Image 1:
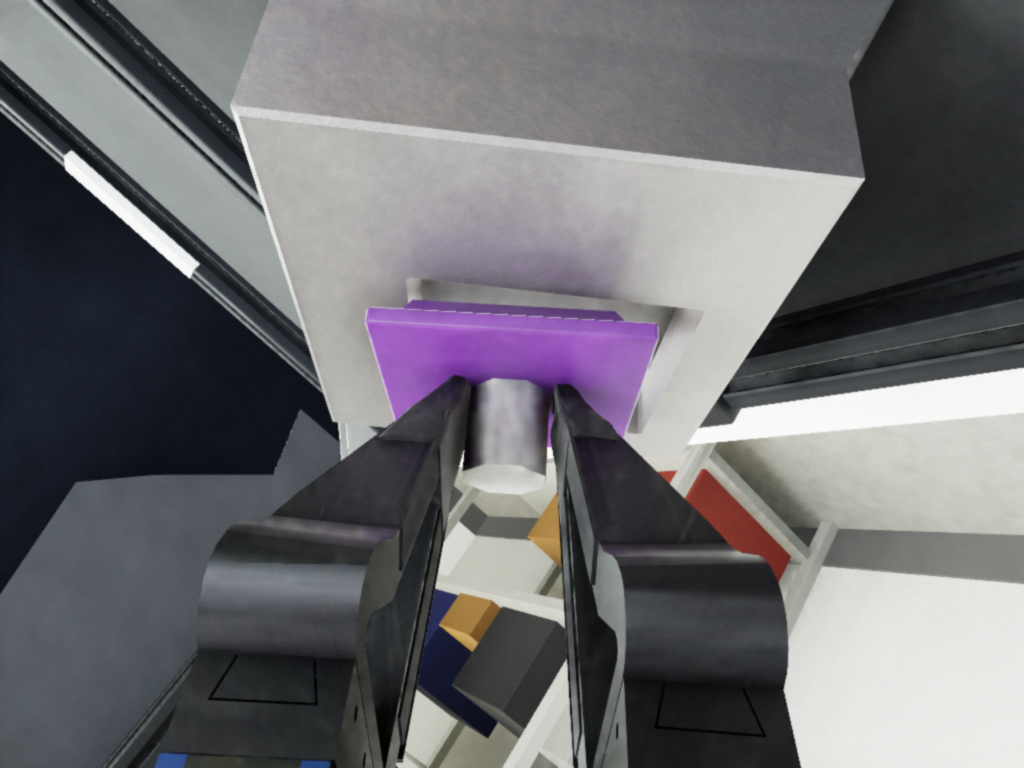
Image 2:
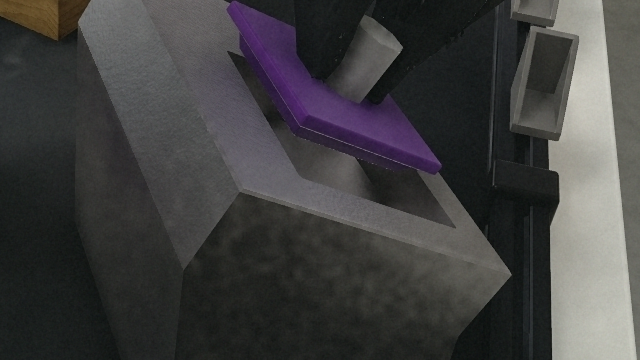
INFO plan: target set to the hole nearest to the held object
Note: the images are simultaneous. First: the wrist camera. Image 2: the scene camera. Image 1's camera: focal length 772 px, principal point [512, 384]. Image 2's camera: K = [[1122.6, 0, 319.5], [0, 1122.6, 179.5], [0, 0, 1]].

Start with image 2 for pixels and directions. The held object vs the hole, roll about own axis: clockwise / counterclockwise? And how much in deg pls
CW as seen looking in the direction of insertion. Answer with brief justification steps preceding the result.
Across its leading end, its midline runs from [263, 89] to [366, 129]
Matched to the hole, that would run from [261, 86] to [368, 131]
So it's rolled about 3° counterclockwise
Final answer: counterclockwise, 3°
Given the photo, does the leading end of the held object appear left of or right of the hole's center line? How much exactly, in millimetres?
left, 10.0 mm
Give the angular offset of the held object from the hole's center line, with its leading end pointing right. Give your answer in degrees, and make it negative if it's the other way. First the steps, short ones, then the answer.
Leading end at [317, 110]
20 mm back along its center line: [360, 54]
If it were straight, that would be at [358, 53]
The difference has a component of 2.3 px right
At about 3.74 px/mm, that's 2.3 / 3.74 = 0.6 mm
Its rear end leans asin(0.6 / 20) = 2° that way, so its leading end points left
Final answer: -2
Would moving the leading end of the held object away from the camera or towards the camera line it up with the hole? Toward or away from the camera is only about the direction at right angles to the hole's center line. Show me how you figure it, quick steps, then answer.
Image 2: leading end at [317, 110], hole at [341, 139]
Image 1: leading end at [512, 355], hole at [541, 367]
Let g be the gap along the axis, d the offset away from image 2's camera, and s the offset to the right in image 2
s ≈ -10.0 mm
In image 2 it looks 2.4 mm out along the axis: 0.94 g + 0.33 d + 0.01 s = 2.4
In image 1 it looks -6.2 mm across the axis (right is positive): 0.7 d + 0.72 s = -6.2
Solving: g = 2.2 mm, d = 1.4 mm
Final answer: towards
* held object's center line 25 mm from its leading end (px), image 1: [505, 465]
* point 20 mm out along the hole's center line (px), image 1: [534, 450]
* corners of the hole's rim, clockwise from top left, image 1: [405, 276], [705, 310], [641, 434], [418, 409]
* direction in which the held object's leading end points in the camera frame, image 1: [0.06, -0.89, 0.46]
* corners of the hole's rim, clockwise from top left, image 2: [225, 49], [373, 108], [457, 229], [300, 177]
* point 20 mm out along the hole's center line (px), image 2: [383, 82]
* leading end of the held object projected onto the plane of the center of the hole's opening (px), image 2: [312, 116]
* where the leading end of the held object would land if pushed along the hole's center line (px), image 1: [513, 346]
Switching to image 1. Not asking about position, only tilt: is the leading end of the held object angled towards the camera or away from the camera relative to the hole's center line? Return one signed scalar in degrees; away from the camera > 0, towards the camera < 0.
-1
